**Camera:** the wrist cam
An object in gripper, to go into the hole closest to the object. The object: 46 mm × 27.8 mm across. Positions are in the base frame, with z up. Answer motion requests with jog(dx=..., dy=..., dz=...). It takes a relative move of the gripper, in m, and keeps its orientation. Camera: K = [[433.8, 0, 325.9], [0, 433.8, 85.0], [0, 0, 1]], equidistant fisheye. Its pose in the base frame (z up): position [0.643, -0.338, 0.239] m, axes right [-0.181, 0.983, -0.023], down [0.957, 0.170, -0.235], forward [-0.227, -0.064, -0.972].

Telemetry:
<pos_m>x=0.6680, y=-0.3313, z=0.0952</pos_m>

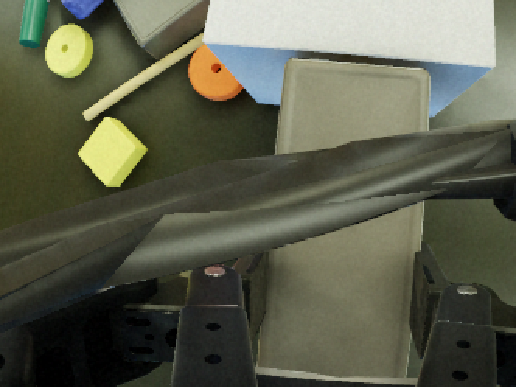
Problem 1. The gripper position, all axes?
x=0.6680, y=-0.3313, z=0.0952
